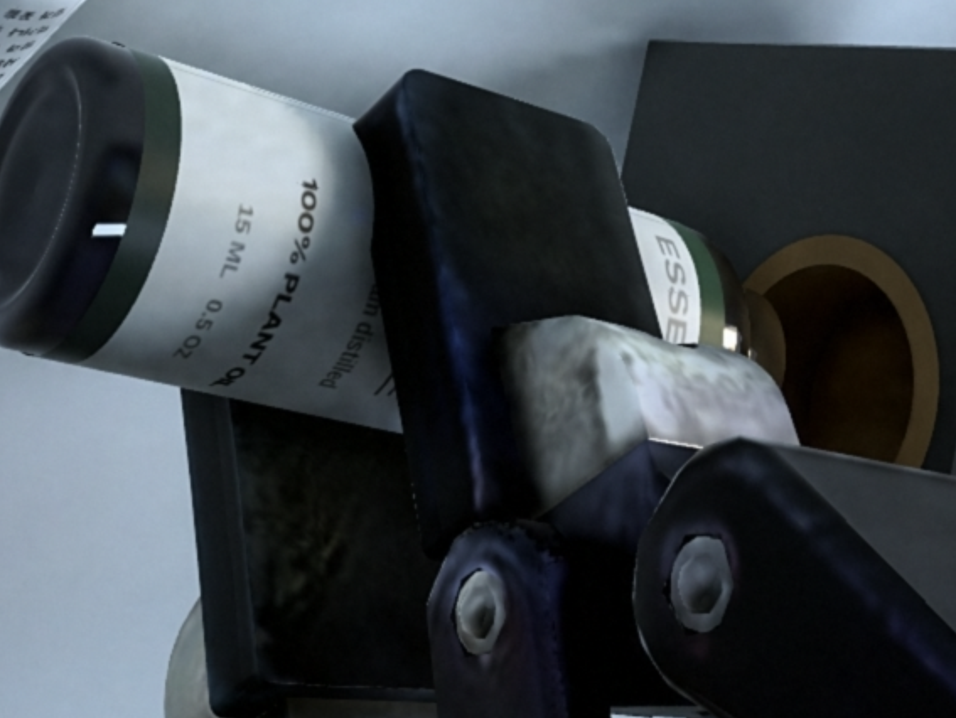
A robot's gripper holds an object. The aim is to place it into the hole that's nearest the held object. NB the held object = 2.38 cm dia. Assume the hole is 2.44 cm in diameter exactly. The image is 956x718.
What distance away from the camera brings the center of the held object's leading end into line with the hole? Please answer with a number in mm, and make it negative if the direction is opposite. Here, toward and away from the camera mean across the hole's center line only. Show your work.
Leading end at [724, 370], hole at [812, 391]
Gap along the axis ≈ 7.6 mm
Pushed straight in, it lands at [781, 380]
Its miss has a component of 32.8 px away from the camera
Scale that way ≈ 7.6 px/mm
Offset = 32.8 / 7.6 = 4.3 mm
Answer: -4.3
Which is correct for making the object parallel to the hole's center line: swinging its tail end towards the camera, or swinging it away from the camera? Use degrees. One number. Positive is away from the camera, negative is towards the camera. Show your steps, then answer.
Leading end at [724, 370]
50 mm back along its center line: [263, 247]
If it were straight, that would be at [265, 283]
The difference has a component of 10.1 px away from the camera
At about 6.22 px/mm, that's 10.1 / 6.22 = 1.6 mm
Its tail end leans asin(1.6 / 50) = 2° that way, so its leading end points towards the camera
Answer: -2
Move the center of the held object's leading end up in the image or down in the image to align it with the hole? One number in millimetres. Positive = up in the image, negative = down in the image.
-0.4
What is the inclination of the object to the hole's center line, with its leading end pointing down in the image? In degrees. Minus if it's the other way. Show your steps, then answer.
Leading end at [724, 370]
50 mm back along its center line: [263, 247]
If it were straight, that would be at [265, 283]
The difference has a component of 34.5 px up in the image
At about 12.83 px/mm, that's 34.5 / 12.83 = 2.7 mm
Its tail end leans asin(2.7 / 50) = 3° that way, so its leading end points down in the image
Answer: 3
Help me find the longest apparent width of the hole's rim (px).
259 px
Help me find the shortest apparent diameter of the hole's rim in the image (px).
189 px
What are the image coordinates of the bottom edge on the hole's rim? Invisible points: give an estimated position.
[791, 519]
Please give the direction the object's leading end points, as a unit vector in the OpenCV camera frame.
[0.78, 0.27, 0.56]
